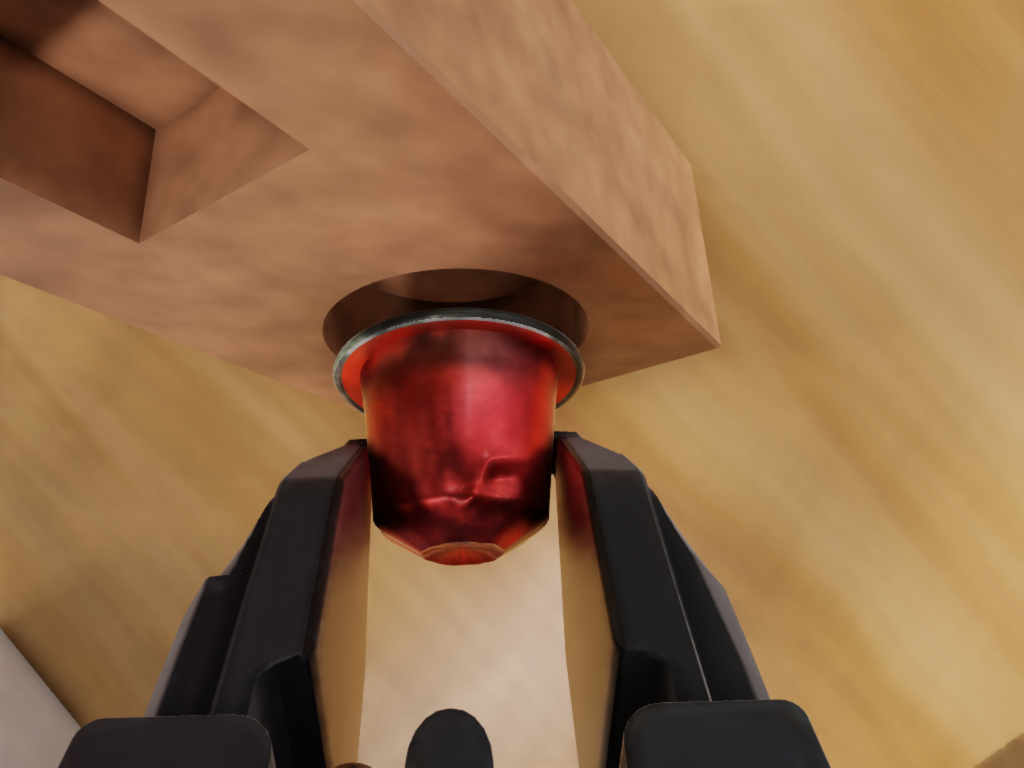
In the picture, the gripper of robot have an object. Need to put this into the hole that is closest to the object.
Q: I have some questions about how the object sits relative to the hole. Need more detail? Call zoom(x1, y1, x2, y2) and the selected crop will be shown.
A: zoom(170, 200, 690, 720)
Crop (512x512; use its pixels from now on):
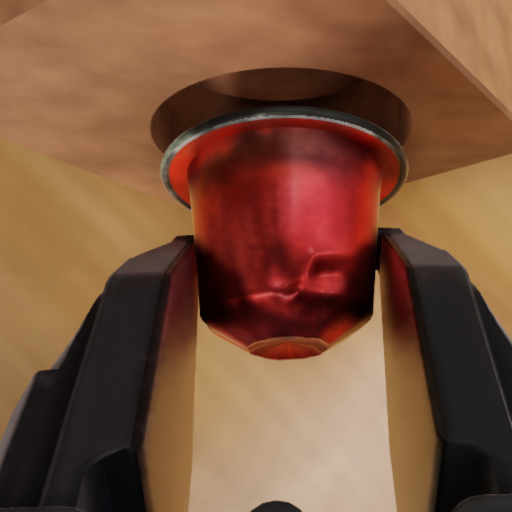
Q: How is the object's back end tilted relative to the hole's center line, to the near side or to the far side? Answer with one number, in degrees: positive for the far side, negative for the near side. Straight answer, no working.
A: -6
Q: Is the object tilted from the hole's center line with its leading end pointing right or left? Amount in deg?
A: right, 1°
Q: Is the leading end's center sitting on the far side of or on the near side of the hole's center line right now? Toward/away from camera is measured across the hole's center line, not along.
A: far side
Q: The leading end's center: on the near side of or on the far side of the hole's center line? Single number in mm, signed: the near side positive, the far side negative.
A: -3.3
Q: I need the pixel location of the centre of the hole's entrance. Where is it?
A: (282, 134)
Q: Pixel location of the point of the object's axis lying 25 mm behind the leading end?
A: (288, 330)
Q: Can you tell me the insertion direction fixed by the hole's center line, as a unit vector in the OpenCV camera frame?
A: [-0.05, -0.92, 0.38]
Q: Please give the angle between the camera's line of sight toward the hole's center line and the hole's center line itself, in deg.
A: 64°
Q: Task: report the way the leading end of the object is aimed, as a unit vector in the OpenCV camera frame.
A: [-0.05, -0.88, 0.47]
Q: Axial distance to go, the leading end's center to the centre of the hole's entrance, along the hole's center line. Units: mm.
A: 4.6 mm
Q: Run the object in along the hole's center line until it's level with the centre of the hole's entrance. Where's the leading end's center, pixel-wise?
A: (284, 143)
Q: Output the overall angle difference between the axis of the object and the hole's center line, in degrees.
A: 6°
